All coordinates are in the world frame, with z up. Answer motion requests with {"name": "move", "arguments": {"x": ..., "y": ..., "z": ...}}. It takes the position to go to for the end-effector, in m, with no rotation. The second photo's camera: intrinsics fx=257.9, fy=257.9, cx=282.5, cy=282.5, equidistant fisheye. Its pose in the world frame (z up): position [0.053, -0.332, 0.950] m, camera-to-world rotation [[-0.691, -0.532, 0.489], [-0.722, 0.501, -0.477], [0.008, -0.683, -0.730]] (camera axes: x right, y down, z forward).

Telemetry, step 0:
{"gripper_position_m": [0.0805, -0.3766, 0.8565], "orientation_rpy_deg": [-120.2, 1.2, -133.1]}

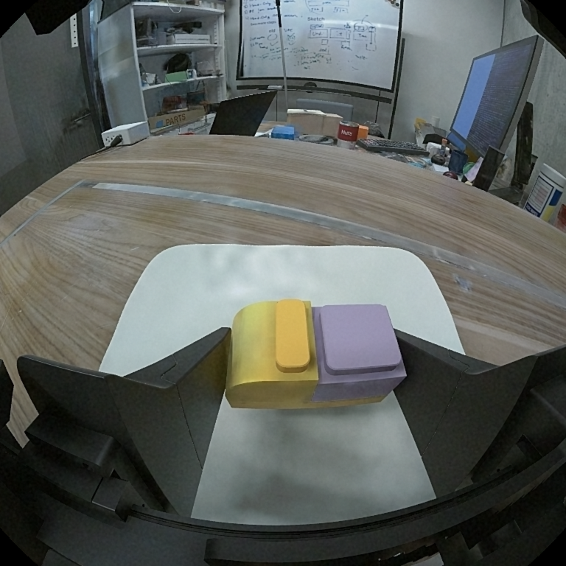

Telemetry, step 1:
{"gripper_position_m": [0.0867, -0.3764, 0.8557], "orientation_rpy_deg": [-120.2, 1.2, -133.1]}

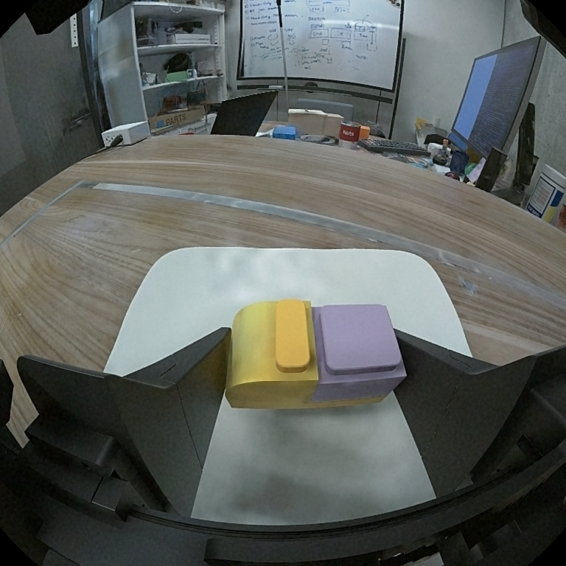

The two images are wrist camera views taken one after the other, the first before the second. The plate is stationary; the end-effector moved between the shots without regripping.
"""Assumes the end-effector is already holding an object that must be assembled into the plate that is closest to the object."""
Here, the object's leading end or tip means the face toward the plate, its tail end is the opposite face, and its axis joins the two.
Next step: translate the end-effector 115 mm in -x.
{"name": "move", "arguments": {"x": -0.0283, "y": -0.3764, "z": 0.8557}}

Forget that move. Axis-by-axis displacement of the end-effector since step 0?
[0.0062, 0.0002, -0.0008]

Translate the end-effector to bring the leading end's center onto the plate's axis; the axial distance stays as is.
{"name": "move", "arguments": {"x": 0.0836, "y": -0.3685, "z": 0.8557}}

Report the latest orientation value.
[-120.2, 1.2, -133.1]
